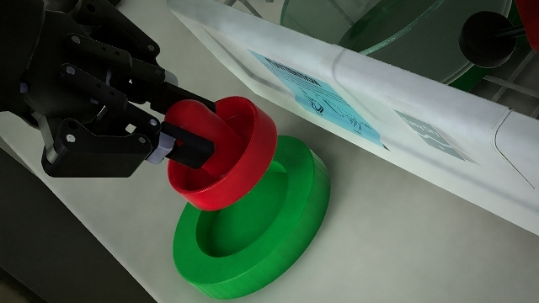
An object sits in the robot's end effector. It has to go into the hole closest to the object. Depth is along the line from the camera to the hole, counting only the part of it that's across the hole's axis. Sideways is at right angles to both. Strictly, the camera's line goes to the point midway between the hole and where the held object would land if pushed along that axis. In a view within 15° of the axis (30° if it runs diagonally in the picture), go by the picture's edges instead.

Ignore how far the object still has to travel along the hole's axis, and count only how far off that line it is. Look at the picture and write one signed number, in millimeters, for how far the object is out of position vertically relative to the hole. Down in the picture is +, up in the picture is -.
-18.1 mm
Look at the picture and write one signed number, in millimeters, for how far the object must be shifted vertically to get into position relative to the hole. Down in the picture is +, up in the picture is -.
+18.1 mm
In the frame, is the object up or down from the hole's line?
It's up from the line in the frame.
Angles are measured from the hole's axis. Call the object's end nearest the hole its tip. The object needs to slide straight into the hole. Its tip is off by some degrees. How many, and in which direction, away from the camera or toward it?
3.4 degrees, away from the camera.
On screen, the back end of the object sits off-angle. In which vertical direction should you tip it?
Up
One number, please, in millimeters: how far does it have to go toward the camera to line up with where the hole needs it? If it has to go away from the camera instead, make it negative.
-9.2 mm
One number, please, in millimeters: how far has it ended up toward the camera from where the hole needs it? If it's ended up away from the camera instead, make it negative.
+9.2 mm
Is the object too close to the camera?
Yes.
